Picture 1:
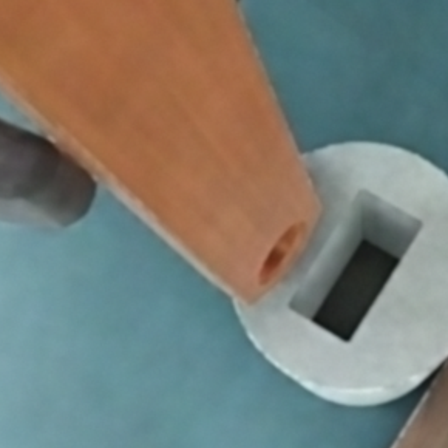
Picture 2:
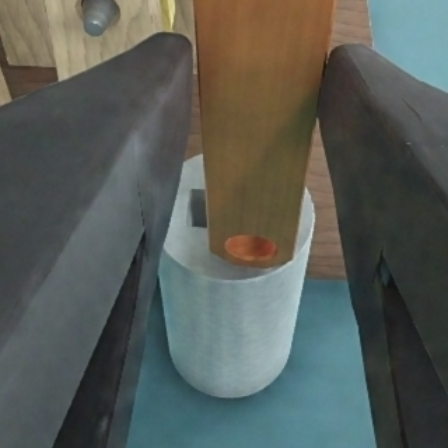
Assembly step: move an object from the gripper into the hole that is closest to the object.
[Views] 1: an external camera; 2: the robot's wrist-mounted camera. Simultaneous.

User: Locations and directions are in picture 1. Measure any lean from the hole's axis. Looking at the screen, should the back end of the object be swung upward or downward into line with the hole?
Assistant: downward
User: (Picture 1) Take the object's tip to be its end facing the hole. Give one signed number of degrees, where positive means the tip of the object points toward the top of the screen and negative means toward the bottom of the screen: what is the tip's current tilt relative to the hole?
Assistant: -3
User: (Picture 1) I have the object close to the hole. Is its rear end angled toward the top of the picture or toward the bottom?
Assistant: Top
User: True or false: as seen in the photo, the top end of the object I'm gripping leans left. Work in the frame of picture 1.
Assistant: True
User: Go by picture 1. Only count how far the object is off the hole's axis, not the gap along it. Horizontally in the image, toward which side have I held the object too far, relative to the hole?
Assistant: The left.
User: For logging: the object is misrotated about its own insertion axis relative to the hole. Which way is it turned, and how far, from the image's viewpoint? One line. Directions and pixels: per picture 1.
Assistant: clockwise 4 degrees
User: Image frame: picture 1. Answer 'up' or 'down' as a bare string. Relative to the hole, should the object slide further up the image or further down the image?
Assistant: down
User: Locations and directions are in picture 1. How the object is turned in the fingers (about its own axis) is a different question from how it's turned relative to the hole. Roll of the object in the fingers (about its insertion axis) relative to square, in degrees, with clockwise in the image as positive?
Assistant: 4°
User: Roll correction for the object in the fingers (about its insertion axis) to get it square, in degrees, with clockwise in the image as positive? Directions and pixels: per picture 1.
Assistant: -4°
